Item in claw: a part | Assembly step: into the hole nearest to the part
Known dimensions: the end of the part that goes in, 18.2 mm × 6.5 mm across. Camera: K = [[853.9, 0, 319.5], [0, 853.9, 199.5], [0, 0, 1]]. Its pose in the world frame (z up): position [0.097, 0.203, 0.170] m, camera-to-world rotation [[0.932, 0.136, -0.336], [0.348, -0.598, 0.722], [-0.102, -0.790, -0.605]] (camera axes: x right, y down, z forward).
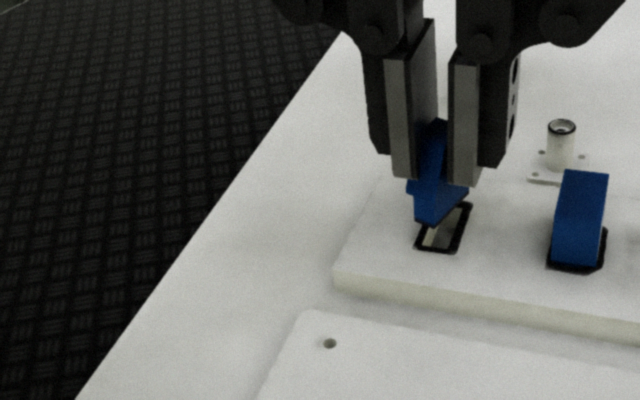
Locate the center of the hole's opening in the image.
(442, 225)

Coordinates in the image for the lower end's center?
(442, 206)

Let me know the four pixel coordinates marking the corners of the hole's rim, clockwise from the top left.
(438, 202), (463, 206), (447, 249), (420, 245)

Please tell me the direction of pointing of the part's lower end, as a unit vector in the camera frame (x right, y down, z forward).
[0.11, 0.77, 0.63]

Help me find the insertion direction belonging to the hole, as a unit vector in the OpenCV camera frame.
[0.10, 0.79, 0.60]

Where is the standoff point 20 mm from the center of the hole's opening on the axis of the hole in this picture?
(441, 167)

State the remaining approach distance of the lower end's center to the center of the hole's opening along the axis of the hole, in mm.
6.2 mm

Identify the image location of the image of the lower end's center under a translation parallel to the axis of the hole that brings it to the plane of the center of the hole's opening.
(442, 224)

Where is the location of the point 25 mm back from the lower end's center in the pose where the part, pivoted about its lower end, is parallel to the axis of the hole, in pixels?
(440, 131)

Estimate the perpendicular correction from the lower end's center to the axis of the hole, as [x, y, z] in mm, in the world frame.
[0.2, -0.5, 0.0]

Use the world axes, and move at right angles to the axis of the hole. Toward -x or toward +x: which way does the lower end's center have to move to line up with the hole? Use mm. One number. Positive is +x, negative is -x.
0.2

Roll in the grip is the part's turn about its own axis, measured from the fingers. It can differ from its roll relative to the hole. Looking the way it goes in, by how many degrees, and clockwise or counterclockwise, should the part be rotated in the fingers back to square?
It should be rotated 18° counterclockwise back to square.

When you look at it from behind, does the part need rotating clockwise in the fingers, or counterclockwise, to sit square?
counterclockwise

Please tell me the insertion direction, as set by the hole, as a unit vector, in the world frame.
[0.00, 0.00, -1.00]

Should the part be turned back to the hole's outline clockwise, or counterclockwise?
counterclockwise

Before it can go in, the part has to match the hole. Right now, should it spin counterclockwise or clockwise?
counterclockwise

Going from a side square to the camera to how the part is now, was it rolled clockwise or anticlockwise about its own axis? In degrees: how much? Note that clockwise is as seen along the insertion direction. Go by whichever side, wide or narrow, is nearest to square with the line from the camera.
Clockwise, 33°

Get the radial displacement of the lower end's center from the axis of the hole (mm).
0.5 mm
